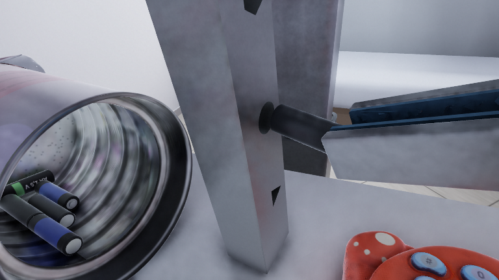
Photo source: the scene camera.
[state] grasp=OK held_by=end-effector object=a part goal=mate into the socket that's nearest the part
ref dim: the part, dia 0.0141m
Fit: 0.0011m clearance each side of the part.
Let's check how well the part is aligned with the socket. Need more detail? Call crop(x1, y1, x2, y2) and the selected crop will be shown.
crop(230, 60, 350, 180)
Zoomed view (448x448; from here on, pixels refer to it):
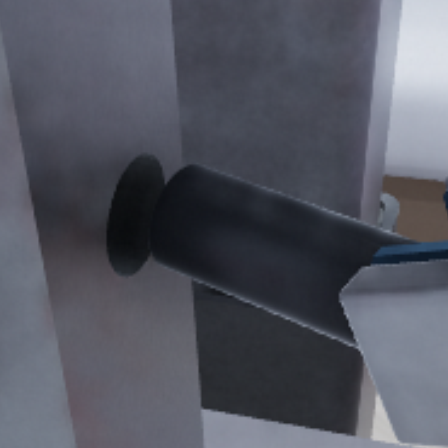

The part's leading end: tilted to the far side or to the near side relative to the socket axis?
far side

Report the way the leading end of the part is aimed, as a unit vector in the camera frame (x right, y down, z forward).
[-0.79, -0.36, 0.50]

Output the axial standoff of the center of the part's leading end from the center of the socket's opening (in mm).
2.9

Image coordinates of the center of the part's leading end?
(168, 210)

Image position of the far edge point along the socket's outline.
(162, 220)

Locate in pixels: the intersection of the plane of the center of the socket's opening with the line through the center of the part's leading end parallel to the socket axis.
(148, 206)

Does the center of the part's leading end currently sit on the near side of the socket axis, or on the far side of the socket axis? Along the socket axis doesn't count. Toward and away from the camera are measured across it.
far side

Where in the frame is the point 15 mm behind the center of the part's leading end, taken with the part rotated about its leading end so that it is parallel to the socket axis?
(276, 232)

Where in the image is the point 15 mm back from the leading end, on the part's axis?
(268, 249)

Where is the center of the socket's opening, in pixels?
(137, 215)

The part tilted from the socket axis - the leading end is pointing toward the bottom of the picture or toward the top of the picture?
up

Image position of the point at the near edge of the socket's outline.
(109, 210)

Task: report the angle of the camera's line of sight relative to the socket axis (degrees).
65
